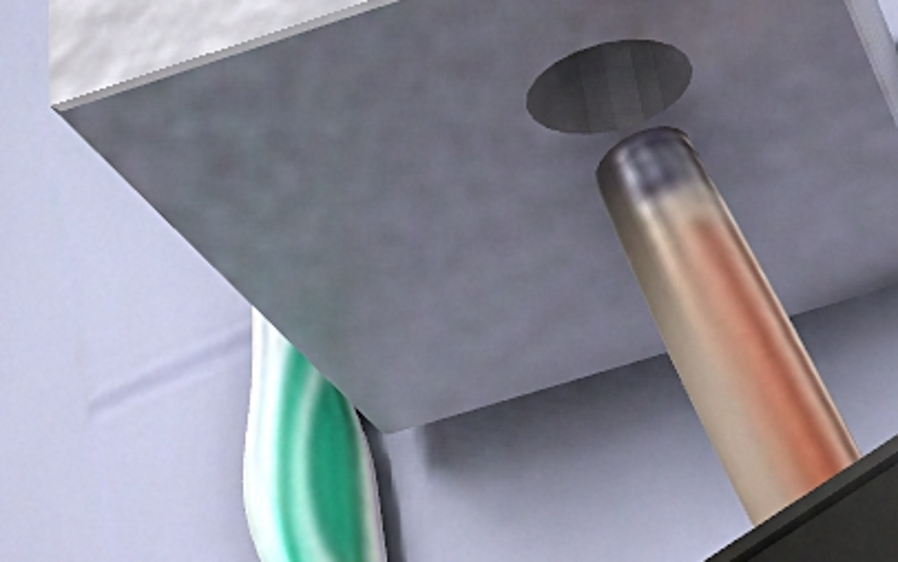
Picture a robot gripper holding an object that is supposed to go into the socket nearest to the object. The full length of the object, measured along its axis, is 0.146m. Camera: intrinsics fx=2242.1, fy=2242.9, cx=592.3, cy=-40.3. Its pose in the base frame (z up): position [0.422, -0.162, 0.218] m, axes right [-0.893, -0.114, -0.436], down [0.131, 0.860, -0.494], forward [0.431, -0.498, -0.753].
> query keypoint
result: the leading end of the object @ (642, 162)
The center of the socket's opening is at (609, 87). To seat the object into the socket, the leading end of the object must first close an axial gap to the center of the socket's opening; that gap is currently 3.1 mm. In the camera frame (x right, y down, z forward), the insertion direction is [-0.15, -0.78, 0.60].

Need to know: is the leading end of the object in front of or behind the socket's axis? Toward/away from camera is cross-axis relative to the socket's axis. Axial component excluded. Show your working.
Leading end at (642, 162), socket at (609, 87)
Gap along the axis ≈ 3.1 mm
Pushed straight in, it lands at (636, 132)
Its miss has a component of 49.3 px away from the viewer
Scale that way ≈ 6.2 px/mm
Offset = 49.3 / 6.2 = 8.0 mm
=> Behind
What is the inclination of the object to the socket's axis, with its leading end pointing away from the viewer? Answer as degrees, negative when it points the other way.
7
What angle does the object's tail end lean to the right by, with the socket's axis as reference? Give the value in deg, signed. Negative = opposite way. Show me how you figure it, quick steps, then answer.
Leading end at (642, 162)
30 mm back along its center line: (777, 426)
If it were straight, that would be at (704, 472)
The difference has a component of 79.2 px to the right
At about 12.44 px/mm, that's 79.2 / 12.44 = 6.4 mm
Its tail end leans asin(6.4 / 30) = 12° that way, so its leading end points to the left
=> 12
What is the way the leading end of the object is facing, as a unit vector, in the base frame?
[0.52, -0.85, -0.05]
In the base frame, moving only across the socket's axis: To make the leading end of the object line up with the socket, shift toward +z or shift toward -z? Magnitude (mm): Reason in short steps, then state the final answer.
Move to the right ≈ -1.6 mm, along [-0.90, -0.28, -0.33]
Move away from the viewer ≈ -8.0 mm, along [0.32, 0.10, -0.94]
z: -1.6 × -0.33 + -8.0 × -0.94 = 8.0 mm
=> +z, 8.0 mm
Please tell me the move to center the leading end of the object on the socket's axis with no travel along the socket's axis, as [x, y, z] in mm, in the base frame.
[-1.1, -0.3, 8.0]
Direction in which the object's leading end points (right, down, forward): [-0.34, -0.64, 0.69]
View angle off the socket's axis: 56°
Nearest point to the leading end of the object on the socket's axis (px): (615, 117)
